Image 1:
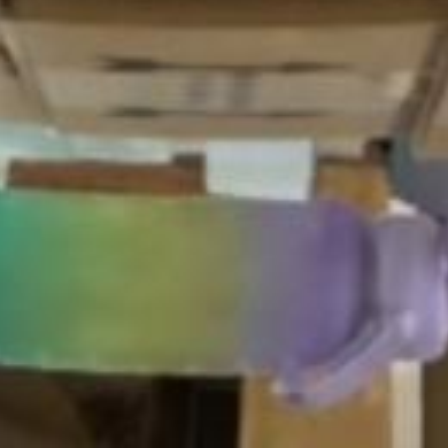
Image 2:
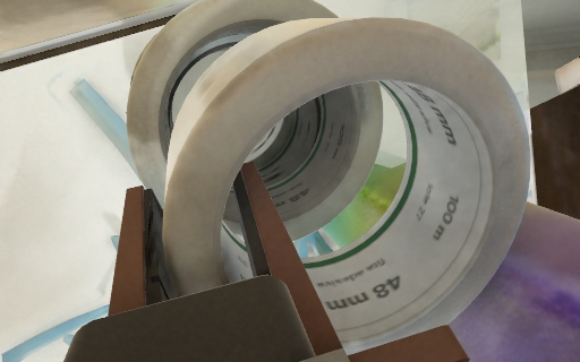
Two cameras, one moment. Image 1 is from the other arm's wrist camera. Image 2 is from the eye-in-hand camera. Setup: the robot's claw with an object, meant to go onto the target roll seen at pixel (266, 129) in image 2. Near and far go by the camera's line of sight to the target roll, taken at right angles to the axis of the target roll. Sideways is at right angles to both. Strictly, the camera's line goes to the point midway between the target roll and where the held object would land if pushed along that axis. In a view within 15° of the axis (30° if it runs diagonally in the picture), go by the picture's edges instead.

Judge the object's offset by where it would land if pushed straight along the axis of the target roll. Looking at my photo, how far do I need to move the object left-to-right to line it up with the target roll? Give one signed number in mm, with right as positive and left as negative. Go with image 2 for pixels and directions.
-13 mm
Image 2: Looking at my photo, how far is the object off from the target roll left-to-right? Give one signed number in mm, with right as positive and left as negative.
+13 mm
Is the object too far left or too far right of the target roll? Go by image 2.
right
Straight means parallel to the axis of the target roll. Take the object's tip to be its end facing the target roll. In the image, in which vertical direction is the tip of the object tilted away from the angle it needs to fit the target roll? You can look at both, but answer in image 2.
Up
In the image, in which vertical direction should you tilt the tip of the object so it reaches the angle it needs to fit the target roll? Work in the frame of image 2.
Down
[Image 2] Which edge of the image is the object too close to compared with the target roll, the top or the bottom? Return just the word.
bottom
